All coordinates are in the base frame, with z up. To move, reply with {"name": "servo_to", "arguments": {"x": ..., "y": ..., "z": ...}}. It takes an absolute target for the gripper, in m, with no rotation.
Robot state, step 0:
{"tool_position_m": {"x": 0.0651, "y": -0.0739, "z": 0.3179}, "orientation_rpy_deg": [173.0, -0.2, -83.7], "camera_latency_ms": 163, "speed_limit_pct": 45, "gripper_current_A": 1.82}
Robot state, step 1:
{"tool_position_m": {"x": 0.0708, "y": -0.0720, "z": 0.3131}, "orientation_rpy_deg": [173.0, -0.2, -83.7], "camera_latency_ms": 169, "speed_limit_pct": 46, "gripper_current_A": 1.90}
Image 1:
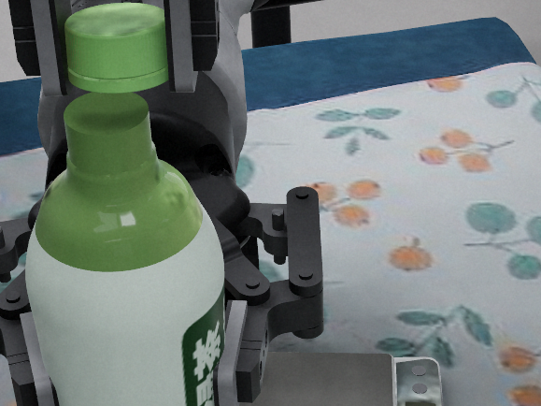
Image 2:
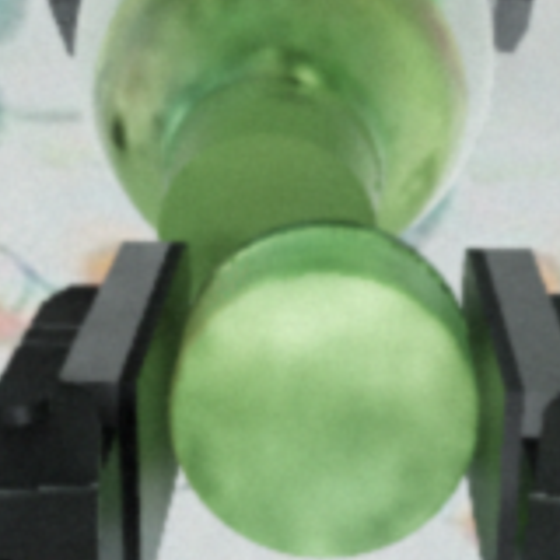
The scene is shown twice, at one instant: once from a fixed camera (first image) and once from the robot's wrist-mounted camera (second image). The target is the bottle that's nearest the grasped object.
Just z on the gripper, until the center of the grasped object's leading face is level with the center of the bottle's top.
{"name": "servo_to", "arguments": {"x": 0.0708, "y": -0.0720, "z": 0.2969}}

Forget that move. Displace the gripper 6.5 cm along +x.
{"name": "servo_to", "arguments": {"x": 0.1358, "y": -0.0720, "z": 0.3131}}
